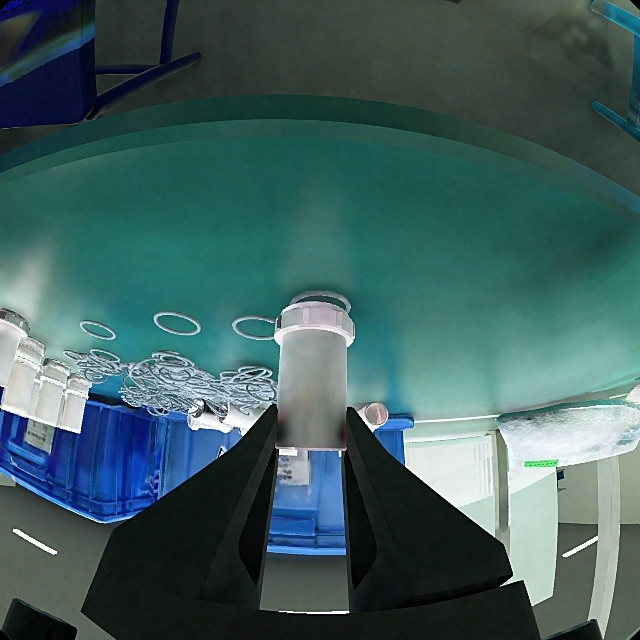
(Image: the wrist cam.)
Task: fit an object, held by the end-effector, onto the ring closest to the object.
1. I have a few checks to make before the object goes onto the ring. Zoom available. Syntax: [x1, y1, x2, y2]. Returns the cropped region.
[190, 200, 460, 470]
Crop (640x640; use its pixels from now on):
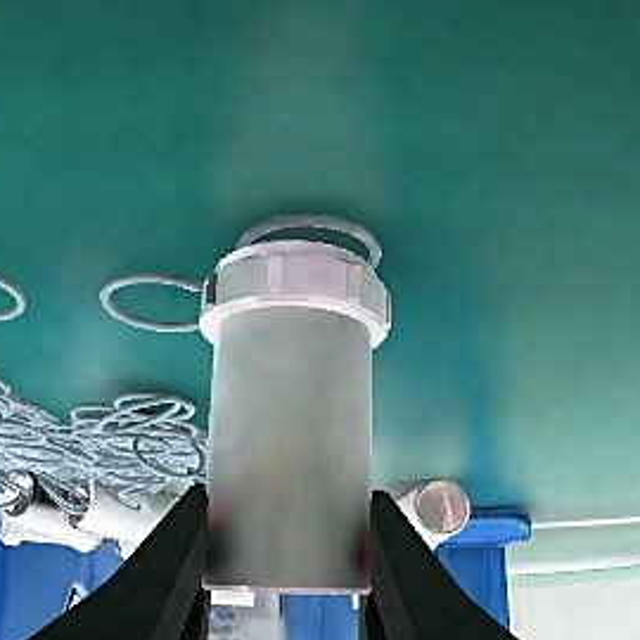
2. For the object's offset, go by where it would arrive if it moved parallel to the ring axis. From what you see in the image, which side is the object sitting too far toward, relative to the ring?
The left
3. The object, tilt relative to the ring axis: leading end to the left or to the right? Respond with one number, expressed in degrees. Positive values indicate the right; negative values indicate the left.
0
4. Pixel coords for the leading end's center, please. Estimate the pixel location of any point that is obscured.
[295, 276]
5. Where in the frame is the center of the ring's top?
[307, 259]
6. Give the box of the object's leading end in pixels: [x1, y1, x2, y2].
[214, 237, 375, 307]
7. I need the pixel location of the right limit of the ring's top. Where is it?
[380, 261]
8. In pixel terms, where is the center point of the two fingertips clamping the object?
[288, 516]
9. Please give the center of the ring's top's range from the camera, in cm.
12.1 cm
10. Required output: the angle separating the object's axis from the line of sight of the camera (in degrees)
65 degrees
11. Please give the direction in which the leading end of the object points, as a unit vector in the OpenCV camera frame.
[0.02, -0.91, 0.42]
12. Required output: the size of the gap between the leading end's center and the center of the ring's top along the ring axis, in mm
3.2 mm
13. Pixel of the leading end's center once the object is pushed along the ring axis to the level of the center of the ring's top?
[295, 259]
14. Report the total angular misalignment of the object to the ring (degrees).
2 degrees
